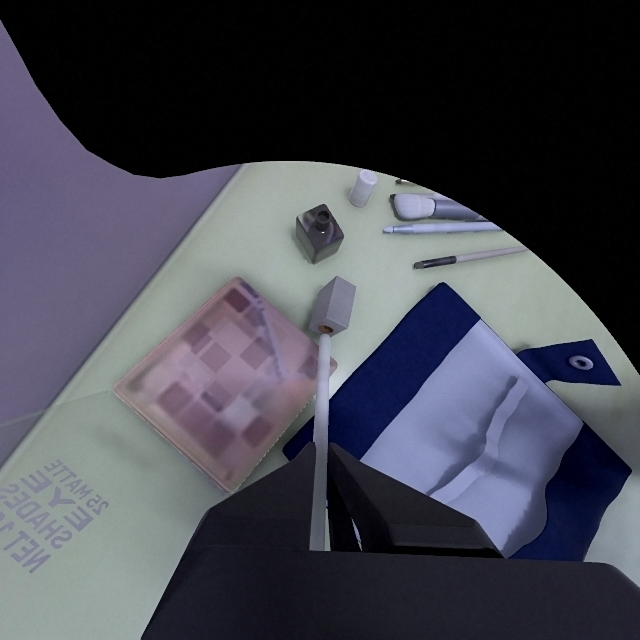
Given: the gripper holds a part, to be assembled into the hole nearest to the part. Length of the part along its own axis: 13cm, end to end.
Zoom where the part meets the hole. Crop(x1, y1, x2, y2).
crop(270, 310, 370, 410)
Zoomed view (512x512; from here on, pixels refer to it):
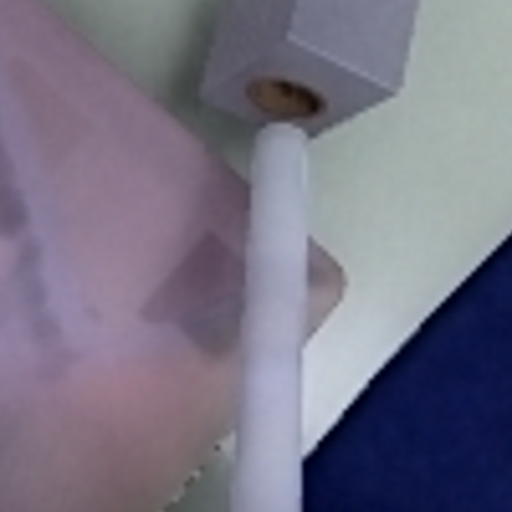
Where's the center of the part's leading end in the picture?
(282, 134)
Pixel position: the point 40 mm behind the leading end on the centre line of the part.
(269, 417)
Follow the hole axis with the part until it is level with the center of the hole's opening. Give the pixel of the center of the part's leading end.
(287, 111)
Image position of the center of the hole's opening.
(285, 99)
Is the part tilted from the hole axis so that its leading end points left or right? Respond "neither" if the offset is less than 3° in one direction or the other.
left
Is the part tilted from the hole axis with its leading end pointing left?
yes
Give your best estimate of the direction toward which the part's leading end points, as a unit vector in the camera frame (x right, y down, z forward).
[0.05, -0.75, 0.66]
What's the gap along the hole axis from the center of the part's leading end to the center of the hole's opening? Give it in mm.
3 mm
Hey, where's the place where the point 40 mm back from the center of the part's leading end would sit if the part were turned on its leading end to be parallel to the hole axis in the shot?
(208, 432)
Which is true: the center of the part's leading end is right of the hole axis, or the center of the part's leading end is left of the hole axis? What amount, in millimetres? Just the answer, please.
right, 1 mm
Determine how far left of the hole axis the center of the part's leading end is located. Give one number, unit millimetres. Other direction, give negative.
-1
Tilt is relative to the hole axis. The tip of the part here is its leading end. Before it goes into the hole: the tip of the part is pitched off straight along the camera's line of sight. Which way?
Away from the lens
